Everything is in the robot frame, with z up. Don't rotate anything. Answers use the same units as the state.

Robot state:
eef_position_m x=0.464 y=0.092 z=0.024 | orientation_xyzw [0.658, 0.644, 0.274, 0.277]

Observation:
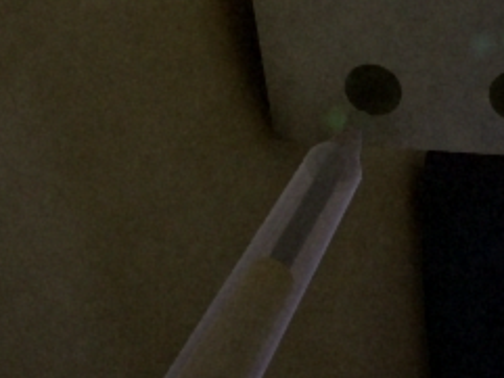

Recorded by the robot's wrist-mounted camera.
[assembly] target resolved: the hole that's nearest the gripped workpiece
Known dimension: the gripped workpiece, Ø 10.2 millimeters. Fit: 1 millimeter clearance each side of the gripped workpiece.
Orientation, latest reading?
[0.658, 0.644, 0.274, 0.277]
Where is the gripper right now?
x=0.464 y=0.092 z=0.024
